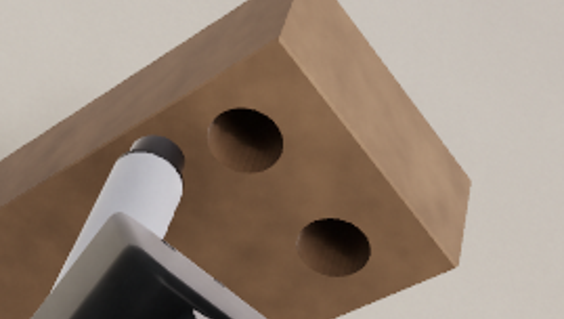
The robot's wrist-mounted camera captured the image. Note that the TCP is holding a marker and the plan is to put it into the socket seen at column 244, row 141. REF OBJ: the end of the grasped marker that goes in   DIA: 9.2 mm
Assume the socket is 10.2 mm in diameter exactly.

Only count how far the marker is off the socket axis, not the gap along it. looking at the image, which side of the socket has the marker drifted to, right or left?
left

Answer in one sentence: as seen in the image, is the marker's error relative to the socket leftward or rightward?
Its error is leftward.

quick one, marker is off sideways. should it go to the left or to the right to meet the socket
to the right
